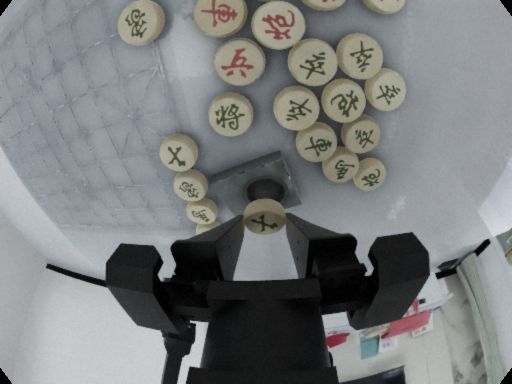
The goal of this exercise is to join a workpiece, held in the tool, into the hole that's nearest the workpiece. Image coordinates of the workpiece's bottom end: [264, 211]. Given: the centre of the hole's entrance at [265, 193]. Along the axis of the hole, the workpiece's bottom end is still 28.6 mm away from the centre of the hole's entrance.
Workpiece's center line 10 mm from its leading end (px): [264, 220]
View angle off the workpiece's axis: 49°
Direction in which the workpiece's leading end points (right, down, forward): [0.02, -0.70, 0.72]
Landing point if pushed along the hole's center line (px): [264, 189]

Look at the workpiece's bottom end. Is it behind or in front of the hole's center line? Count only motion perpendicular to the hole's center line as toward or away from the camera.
In front

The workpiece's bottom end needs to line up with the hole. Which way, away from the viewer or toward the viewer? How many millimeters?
Away, 5.2 mm
